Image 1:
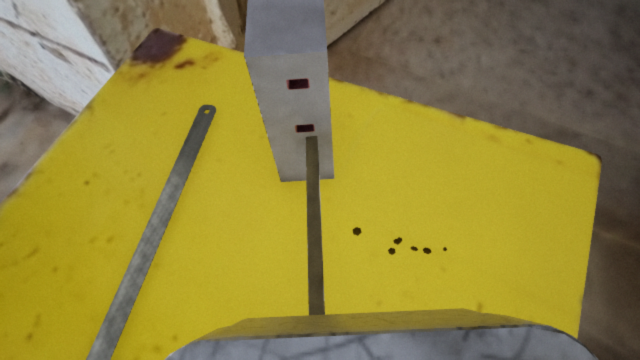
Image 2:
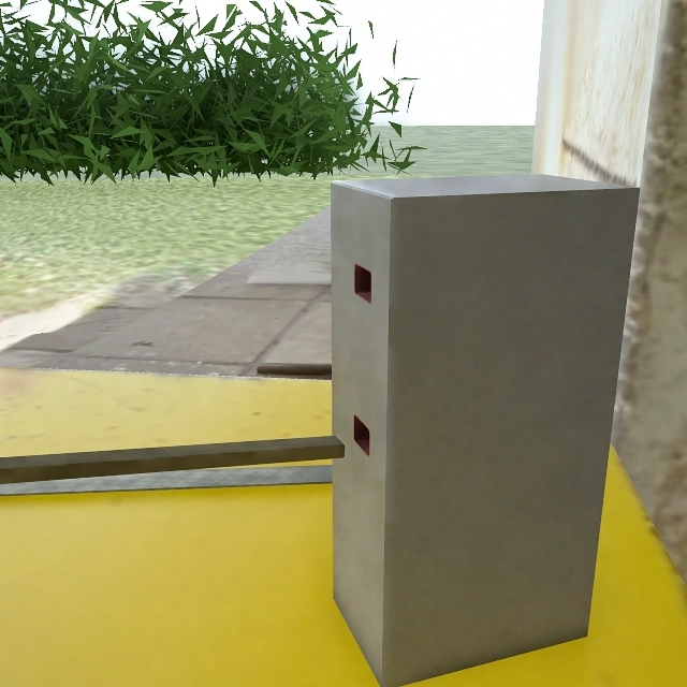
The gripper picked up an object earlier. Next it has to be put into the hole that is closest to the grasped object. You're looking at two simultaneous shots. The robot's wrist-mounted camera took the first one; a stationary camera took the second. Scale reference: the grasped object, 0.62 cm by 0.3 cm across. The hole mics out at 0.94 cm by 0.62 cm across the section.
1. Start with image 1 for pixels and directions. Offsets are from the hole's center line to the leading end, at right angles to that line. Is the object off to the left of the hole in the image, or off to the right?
It's off to the right.
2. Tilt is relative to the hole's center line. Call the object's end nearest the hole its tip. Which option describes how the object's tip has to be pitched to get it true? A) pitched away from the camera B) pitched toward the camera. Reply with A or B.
B
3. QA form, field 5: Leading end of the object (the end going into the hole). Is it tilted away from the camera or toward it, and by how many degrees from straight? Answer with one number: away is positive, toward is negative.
4.7°
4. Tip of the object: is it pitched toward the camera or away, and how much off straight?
Away, 4.7°
